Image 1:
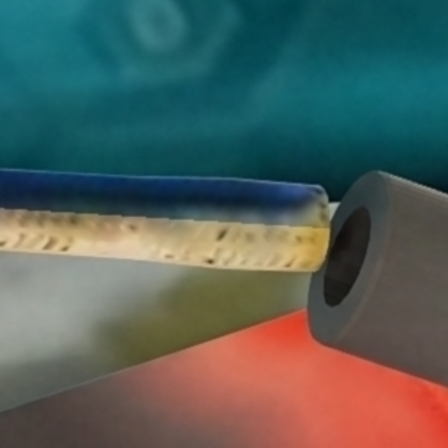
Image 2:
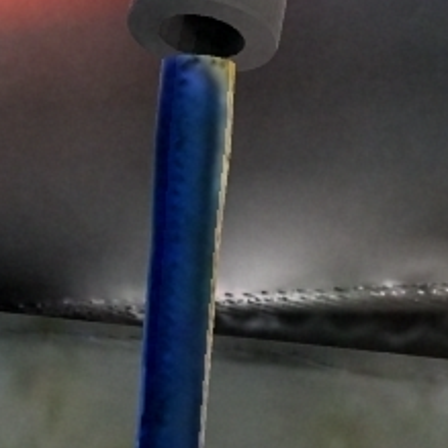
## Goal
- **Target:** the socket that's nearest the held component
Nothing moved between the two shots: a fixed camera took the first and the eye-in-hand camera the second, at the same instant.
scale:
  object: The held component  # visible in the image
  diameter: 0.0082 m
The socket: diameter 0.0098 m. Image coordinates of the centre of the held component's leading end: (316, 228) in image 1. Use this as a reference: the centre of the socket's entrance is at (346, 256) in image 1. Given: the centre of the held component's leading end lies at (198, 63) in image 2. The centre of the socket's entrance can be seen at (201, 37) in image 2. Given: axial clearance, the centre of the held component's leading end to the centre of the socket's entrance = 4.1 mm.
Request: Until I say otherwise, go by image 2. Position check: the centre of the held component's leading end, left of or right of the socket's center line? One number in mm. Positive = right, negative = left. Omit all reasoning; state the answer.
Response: 0.3

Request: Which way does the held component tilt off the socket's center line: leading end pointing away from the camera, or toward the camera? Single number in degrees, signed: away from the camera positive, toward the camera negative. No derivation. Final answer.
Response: -13

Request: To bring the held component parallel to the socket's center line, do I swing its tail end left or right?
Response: Left

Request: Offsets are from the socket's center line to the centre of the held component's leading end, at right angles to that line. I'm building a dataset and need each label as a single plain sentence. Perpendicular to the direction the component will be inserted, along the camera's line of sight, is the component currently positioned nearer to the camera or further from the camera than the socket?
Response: It is positioned nearer to the camera.

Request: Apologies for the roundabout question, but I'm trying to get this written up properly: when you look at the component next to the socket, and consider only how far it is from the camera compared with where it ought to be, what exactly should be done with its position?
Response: Move it farther from the camera
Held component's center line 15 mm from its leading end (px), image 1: (161, 219)
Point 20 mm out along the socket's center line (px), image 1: (152, 189)
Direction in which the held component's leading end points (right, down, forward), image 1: [0.97, 0.06, 0.25]
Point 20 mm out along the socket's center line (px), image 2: (166, 205)
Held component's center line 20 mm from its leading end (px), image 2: (184, 246)
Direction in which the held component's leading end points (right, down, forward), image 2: [0.08, -1.00, 0.04]
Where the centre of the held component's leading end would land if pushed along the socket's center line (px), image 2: (205, 29)
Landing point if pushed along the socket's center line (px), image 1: (356, 242)

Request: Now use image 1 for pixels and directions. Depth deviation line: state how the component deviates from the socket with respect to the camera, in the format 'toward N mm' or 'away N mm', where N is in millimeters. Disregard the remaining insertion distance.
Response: toward 1.3 mm

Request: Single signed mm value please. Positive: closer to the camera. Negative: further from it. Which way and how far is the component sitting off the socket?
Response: 1.3
